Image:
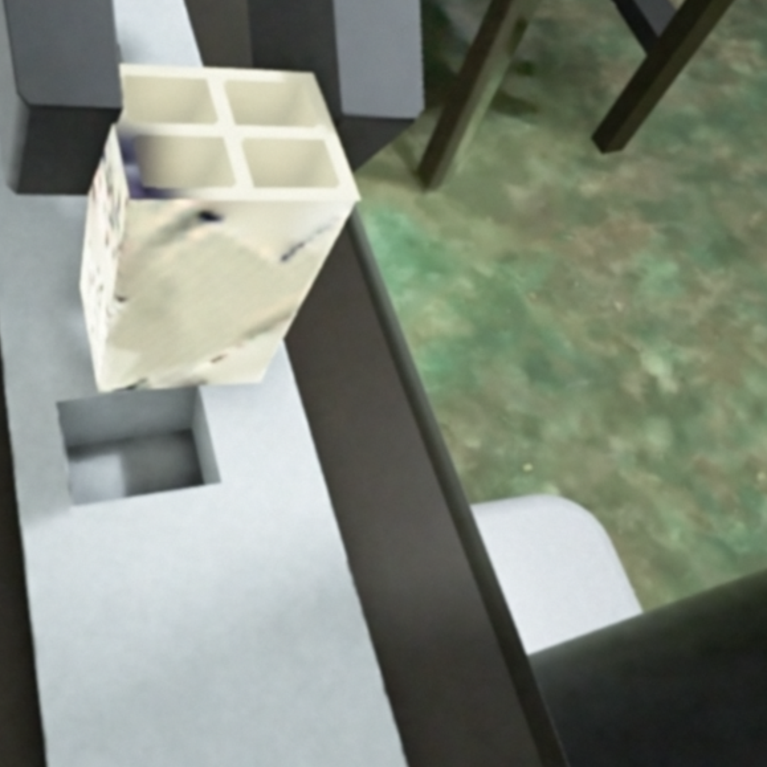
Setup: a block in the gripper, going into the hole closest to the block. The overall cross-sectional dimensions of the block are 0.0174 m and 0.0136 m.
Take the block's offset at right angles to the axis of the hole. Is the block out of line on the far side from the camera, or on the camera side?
On the far side from the camera, 5.9 mm.

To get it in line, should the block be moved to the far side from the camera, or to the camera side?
To the camera side, 5.9 mm.

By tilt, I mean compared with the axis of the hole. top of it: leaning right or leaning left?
right

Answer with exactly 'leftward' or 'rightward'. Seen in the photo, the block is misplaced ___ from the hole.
rightward

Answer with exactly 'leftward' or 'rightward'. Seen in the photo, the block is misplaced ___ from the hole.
rightward
